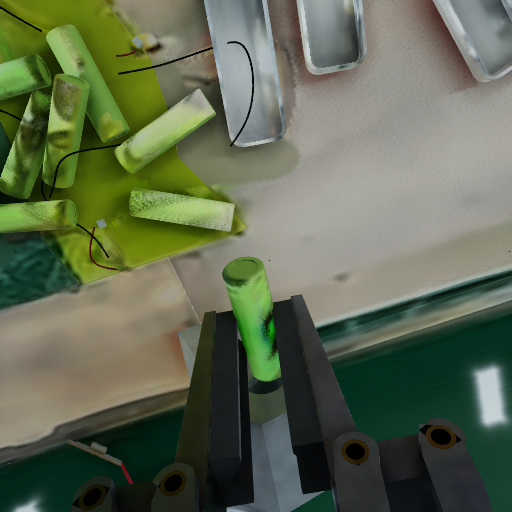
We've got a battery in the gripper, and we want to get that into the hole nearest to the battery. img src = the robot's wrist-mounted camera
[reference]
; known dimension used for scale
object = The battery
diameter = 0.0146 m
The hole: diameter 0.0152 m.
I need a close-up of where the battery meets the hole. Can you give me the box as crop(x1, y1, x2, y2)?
crop(180, 240, 390, 450)
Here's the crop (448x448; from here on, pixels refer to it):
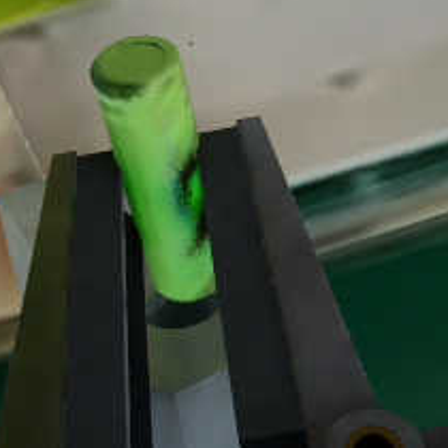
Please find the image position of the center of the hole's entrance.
(181, 305)
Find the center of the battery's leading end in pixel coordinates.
(189, 272)
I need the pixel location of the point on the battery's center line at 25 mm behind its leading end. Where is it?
(165, 180)
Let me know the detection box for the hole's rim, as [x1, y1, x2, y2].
[141, 283, 221, 329]
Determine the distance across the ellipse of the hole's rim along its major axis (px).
81 px
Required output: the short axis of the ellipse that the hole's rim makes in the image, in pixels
44 px
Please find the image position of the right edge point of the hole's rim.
(221, 296)
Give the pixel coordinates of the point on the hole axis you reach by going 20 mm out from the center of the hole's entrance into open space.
(161, 209)
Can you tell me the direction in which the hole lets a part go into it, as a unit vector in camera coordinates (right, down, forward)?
[0.19, 0.95, 0.25]
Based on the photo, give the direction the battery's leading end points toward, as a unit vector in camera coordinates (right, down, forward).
[0.19, 0.79, 0.58]
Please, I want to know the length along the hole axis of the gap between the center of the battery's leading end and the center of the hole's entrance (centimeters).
0.40 cm
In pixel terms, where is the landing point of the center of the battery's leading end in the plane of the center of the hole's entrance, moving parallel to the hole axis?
(193, 290)
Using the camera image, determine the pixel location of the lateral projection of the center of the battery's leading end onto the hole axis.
(177, 286)
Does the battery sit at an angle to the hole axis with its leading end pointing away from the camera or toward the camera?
Away
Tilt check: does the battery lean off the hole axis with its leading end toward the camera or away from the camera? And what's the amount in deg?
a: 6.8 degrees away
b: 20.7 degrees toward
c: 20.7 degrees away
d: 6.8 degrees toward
c
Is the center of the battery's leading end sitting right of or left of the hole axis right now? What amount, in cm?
Right, 0.28 cm
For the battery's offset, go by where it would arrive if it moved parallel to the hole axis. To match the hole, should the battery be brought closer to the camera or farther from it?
Closer
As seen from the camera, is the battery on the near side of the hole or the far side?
far
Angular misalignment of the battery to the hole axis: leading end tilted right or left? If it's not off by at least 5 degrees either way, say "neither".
neither
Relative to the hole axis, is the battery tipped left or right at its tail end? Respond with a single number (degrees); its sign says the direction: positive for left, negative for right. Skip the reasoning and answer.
+2.4
